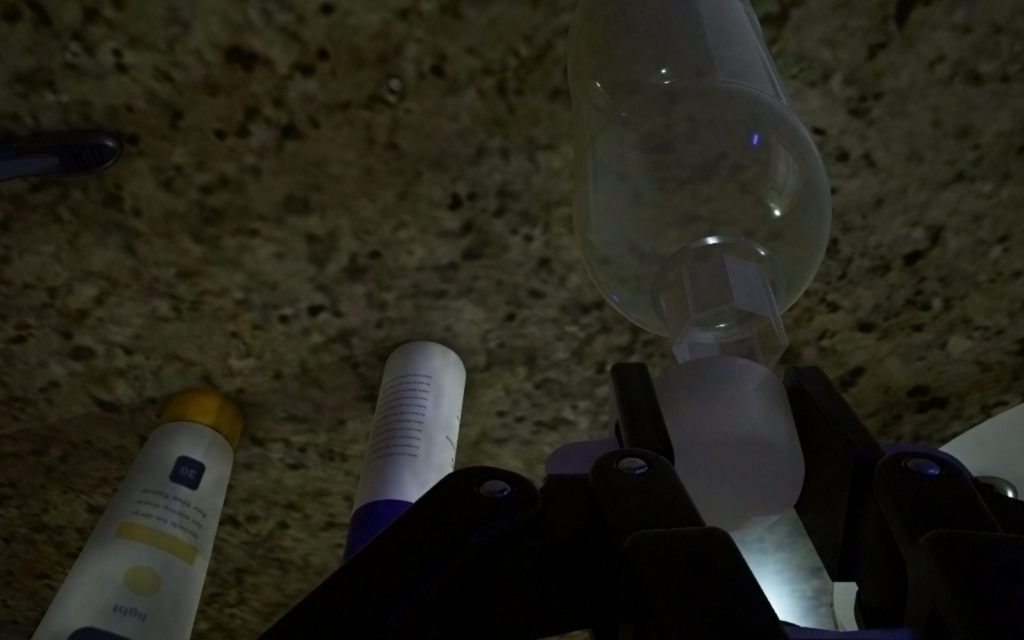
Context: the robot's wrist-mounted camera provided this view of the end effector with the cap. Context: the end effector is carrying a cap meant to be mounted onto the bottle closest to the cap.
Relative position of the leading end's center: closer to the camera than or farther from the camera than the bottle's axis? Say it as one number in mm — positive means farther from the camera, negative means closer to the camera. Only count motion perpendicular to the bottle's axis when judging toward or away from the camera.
1.3
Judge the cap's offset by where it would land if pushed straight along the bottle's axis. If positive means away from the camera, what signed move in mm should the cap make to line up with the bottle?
-1.3 mm
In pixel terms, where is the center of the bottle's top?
[730, 346]
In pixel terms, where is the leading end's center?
[711, 411]
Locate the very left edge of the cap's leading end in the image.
[638, 425]
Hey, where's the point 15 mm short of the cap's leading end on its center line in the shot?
[723, 472]
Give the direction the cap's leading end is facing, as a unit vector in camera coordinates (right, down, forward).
[0.04, -0.62, 0.78]
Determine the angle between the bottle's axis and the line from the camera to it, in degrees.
42.2°
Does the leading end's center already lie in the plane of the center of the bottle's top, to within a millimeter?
no
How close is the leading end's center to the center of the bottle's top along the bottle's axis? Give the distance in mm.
15.0 mm
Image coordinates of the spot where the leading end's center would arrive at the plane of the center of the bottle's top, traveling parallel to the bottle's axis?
[701, 357]
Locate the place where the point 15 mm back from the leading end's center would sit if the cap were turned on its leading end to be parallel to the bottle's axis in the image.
[724, 472]
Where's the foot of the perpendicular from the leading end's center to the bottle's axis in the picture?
[743, 400]
